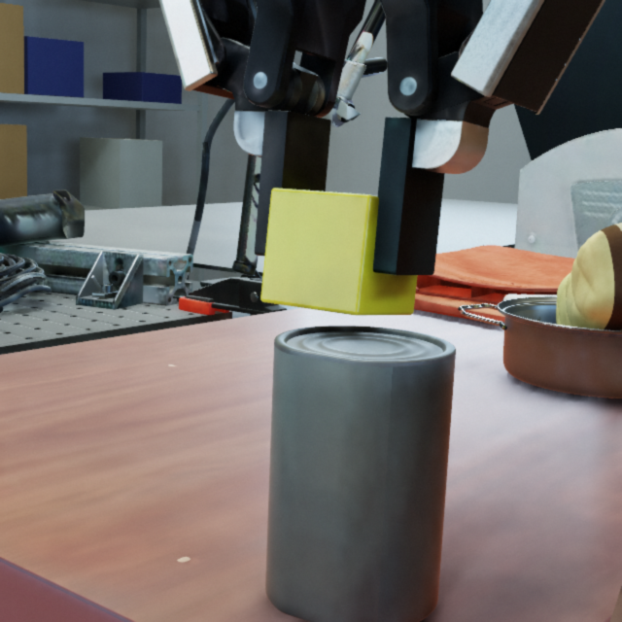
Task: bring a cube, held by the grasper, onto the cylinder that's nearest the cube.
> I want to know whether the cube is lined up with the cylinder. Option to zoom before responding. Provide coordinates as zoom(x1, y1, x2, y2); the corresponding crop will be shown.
zoom(130, 150, 500, 520)
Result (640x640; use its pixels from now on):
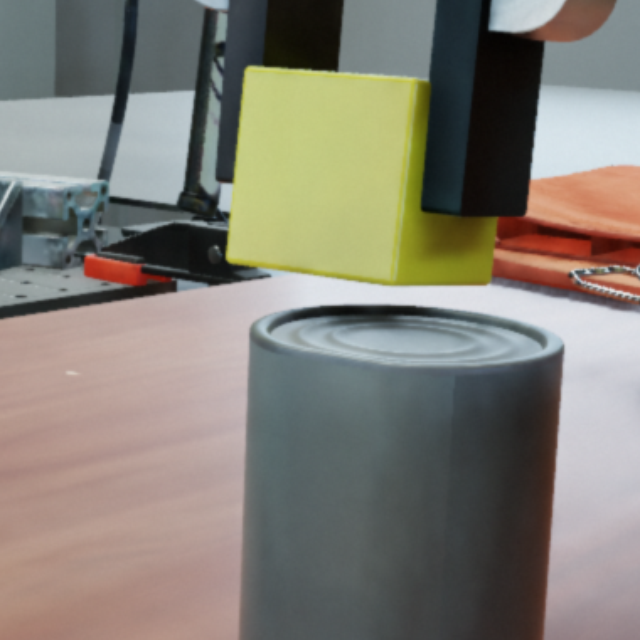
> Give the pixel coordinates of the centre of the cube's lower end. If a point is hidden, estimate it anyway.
(360, 274)
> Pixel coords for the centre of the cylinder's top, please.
(406, 338)
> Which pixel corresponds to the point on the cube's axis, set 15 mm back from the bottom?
(370, 174)
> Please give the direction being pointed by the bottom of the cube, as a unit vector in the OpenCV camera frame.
[-0.10, 0.99, 0.07]
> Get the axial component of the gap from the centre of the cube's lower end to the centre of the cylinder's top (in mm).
5 mm
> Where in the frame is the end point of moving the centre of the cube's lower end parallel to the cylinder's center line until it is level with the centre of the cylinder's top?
(358, 308)
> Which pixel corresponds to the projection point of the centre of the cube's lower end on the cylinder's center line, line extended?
(408, 301)
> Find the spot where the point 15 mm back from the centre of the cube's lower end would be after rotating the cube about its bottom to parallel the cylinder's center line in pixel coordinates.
(365, 174)
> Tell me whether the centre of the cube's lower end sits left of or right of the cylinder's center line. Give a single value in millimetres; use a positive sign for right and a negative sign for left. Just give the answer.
-7
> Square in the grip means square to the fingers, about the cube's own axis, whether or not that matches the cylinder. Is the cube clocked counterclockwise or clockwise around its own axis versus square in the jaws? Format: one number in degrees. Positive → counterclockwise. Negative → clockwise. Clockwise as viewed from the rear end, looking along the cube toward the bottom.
0
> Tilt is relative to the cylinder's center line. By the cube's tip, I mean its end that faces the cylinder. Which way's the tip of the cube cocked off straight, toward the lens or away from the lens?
Toward
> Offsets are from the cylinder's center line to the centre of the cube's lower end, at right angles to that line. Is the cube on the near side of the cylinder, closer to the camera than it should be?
No
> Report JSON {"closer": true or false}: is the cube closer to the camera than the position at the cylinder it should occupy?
{"closer": false}
